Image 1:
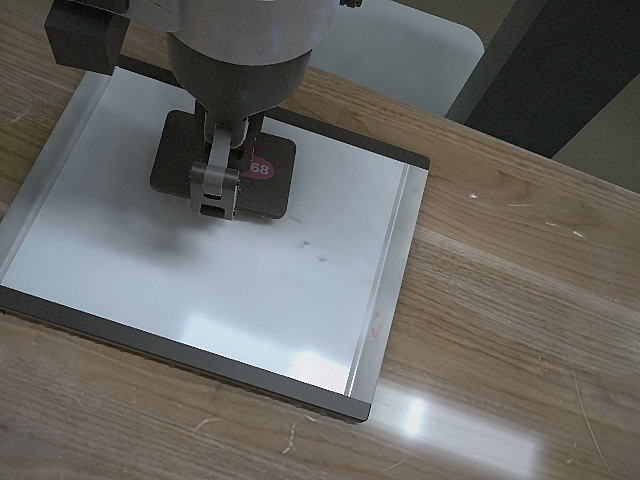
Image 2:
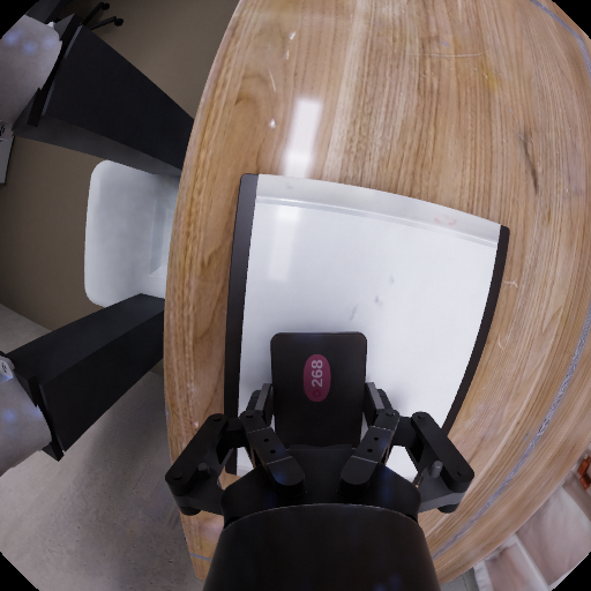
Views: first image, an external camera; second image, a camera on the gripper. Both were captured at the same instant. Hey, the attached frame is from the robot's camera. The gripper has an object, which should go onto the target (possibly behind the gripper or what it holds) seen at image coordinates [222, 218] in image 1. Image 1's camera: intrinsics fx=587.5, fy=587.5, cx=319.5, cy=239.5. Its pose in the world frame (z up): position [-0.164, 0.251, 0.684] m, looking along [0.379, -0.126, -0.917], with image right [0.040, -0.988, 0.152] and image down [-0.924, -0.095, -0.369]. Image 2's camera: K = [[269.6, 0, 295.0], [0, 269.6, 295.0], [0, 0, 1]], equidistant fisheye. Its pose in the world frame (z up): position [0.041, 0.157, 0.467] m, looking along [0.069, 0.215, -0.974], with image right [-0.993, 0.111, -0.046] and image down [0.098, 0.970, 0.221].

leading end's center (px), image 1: (225, 166)
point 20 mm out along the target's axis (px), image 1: (221, 206)
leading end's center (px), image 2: (318, 395)
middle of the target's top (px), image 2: (361, 379)
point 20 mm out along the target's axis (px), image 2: (365, 392)
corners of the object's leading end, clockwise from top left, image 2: (270, 332), (366, 330), (358, 446), (276, 447)
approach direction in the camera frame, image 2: [0.05, -0.22, 0.97]
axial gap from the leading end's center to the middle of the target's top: 16.1 mm
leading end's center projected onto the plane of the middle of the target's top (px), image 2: (318, 384)
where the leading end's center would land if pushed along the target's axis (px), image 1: (225, 176)
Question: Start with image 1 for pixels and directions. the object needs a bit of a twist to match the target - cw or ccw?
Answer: cw
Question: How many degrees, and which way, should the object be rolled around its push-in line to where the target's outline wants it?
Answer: 9° clockwise.
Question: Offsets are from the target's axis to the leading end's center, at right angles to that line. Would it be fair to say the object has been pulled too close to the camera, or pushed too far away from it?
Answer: pushed
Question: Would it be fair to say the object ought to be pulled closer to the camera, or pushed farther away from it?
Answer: pulled
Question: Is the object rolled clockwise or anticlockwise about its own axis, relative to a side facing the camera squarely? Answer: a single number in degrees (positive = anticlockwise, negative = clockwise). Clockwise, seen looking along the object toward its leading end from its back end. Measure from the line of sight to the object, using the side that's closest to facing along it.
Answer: 3
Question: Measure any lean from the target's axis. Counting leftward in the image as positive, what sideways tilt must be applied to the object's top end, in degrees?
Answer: 7°
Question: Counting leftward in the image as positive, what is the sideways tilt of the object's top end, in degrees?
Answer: -7°
